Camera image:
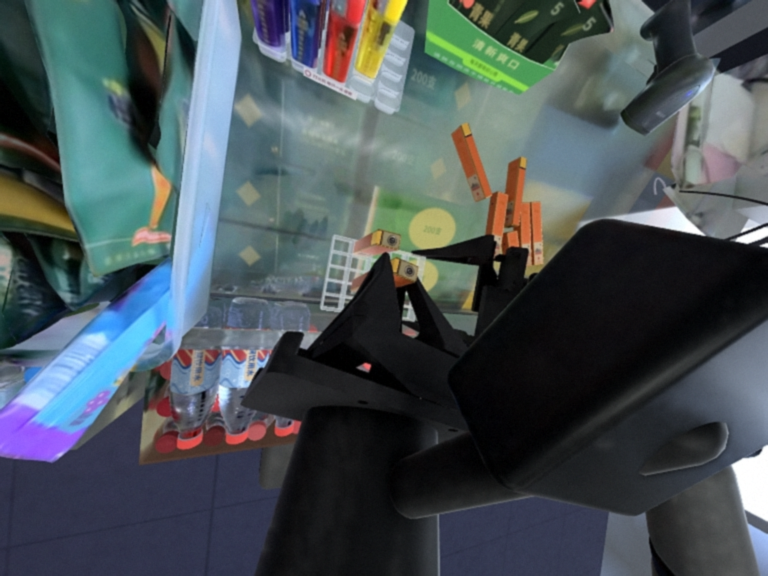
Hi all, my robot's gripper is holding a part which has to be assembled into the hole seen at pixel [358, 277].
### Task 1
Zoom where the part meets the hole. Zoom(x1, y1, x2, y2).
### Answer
zoom(310, 240, 410, 340)
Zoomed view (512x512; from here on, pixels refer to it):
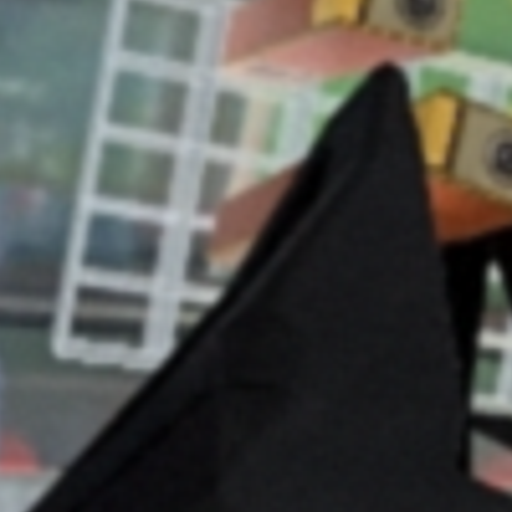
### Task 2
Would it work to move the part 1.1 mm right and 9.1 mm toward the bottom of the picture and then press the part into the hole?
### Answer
No. That move goes the wrong way. Swing the part's tail end 7° left and 11° toward the bottom of the picture, pivoting on its leading end. Turn it 9° counterclockwise, as seen from its tail end. Shift the part 1.1 mm right and 9.1 mm toward the top of the picture. Then slide it straight in.
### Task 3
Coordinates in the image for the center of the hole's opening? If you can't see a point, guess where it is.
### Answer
x=248, y=193
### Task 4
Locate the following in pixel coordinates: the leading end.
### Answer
x=256, y=245
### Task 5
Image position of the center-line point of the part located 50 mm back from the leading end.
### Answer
x=379, y=197
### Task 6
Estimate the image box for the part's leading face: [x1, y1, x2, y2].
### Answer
[203, 200, 307, 289]
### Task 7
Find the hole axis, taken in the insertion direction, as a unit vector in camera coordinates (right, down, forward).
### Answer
[-0.34, -0.06, 0.94]
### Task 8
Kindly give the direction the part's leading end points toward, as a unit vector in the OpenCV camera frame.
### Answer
[-0.44, 0.14, 0.89]
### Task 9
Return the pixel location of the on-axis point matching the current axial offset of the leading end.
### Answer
x=261, y=195
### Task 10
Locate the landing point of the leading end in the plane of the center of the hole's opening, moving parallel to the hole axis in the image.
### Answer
x=243, y=242
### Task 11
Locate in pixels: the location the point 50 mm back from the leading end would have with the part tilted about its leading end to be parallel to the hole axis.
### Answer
x=342, y=266
